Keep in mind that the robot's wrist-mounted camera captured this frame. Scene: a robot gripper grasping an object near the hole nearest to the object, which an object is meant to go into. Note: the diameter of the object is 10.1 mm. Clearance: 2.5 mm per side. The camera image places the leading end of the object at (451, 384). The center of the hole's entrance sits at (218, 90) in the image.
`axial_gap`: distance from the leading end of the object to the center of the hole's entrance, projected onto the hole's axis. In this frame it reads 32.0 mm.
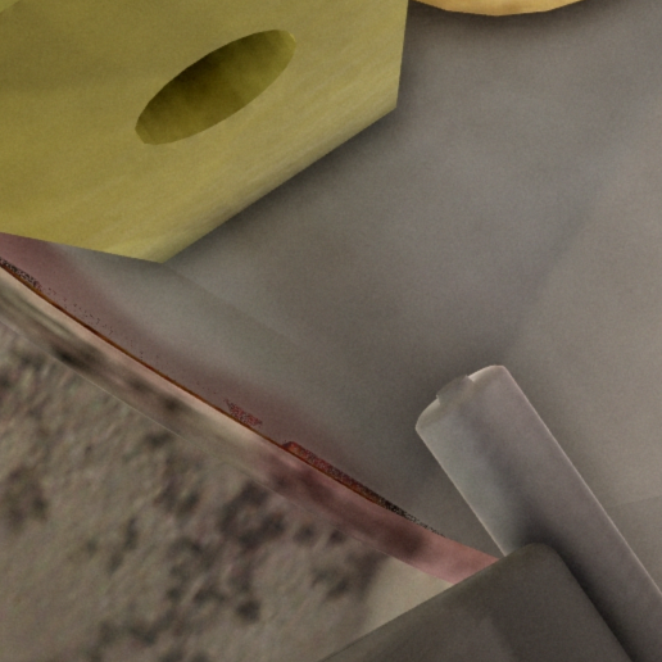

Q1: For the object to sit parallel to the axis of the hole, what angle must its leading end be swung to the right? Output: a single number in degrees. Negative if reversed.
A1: 1
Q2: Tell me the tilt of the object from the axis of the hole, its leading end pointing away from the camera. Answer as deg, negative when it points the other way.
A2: -1
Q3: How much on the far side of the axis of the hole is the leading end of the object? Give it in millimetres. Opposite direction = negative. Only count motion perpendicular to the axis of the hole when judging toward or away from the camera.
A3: 7
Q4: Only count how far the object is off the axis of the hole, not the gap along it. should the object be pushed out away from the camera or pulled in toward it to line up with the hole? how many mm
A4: pulled in toward the camera, 7 mm
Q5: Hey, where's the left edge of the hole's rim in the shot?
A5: (140, 141)
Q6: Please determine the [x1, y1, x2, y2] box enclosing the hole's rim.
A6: [134, 29, 296, 144]
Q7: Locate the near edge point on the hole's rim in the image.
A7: (196, 60)
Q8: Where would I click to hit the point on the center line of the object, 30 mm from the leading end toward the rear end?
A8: (629, 639)
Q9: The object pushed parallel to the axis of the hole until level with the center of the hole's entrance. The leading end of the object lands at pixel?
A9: (254, 97)
